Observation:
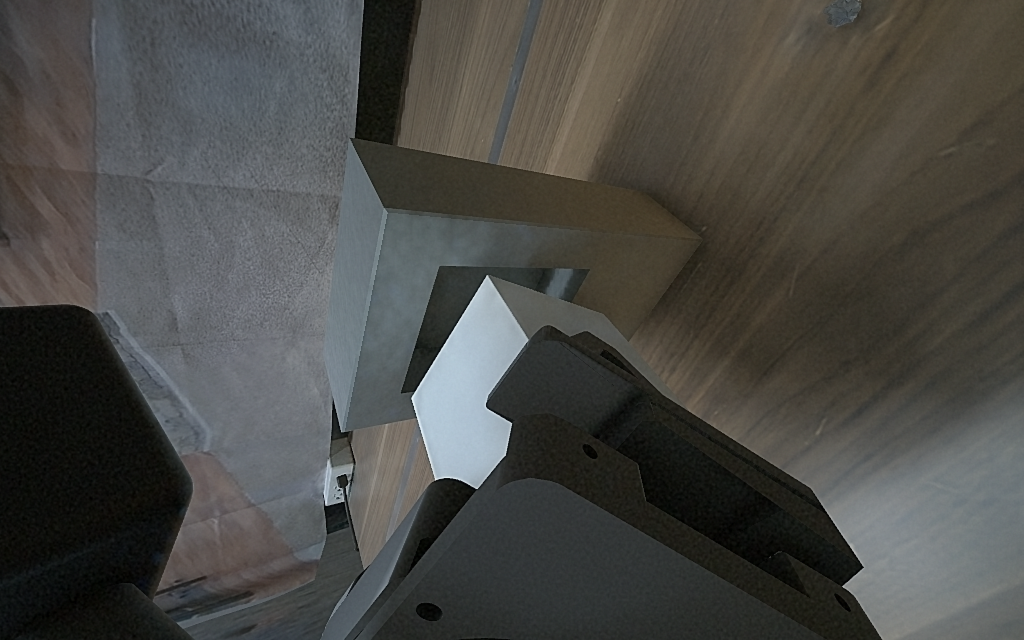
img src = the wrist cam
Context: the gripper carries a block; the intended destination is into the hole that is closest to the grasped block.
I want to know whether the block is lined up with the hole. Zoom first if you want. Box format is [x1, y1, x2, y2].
[280, 140, 590, 450]
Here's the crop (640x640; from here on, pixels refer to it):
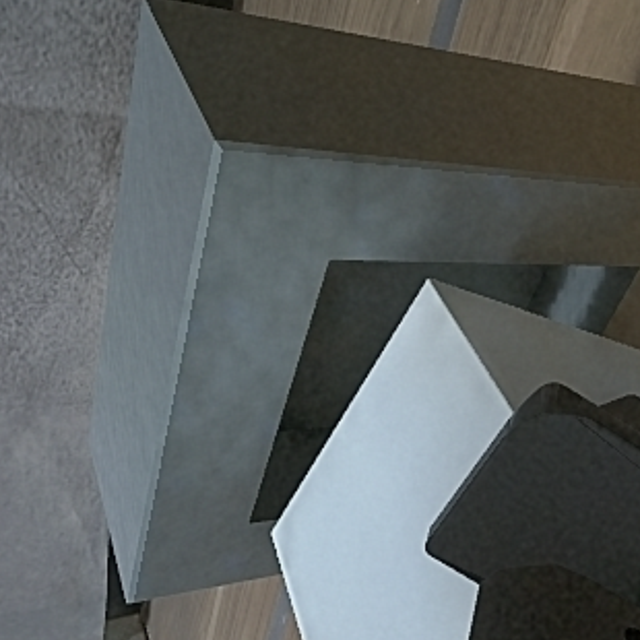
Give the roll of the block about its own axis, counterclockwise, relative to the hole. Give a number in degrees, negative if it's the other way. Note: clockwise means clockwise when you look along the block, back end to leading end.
-14
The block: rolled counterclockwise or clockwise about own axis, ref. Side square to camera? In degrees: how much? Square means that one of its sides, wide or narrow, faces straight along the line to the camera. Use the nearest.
Counterclockwise, 36°
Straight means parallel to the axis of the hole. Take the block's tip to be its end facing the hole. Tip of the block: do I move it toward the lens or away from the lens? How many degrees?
Toward the lens, 7°
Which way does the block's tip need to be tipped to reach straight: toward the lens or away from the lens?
Toward the lens, by 7°.
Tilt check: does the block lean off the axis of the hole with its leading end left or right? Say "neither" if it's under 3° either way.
neither
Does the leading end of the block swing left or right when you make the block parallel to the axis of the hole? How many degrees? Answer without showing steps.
Left, 1°
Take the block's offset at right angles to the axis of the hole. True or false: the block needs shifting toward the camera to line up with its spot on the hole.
True
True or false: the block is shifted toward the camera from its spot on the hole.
False
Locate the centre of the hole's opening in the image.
(444, 395)
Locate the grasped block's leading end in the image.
(477, 442)
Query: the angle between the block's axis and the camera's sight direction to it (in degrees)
51°
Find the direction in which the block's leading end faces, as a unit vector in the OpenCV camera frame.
[-0.38, -0.62, 0.69]
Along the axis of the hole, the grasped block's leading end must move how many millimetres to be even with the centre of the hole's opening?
10.6 mm
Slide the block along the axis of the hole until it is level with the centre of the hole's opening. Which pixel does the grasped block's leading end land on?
(456, 406)
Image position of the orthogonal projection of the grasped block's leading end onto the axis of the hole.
(465, 431)
